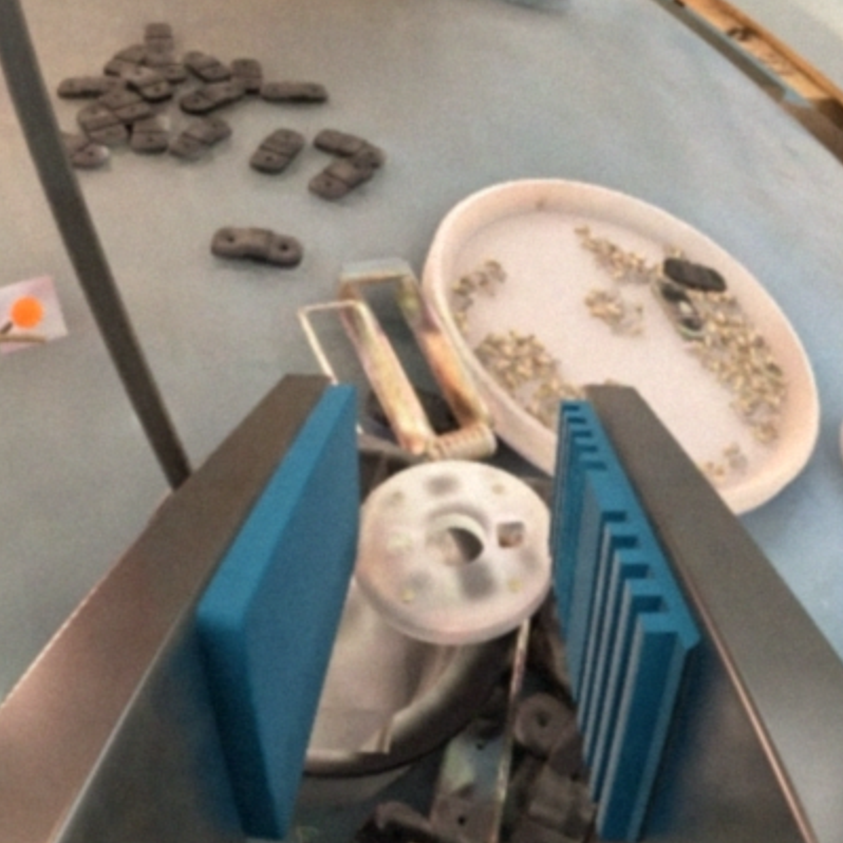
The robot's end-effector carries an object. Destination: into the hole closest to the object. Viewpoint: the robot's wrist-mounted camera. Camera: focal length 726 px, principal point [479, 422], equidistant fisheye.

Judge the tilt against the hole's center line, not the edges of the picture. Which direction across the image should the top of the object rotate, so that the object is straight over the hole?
Right
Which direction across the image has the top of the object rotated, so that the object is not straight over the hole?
Left
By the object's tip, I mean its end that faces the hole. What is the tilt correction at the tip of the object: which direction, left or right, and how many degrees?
Left, 16°
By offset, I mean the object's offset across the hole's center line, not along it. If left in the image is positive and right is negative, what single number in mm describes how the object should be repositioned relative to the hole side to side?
+12.6 mm
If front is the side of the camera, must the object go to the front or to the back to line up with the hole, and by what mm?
To the front, 7.6 mm.
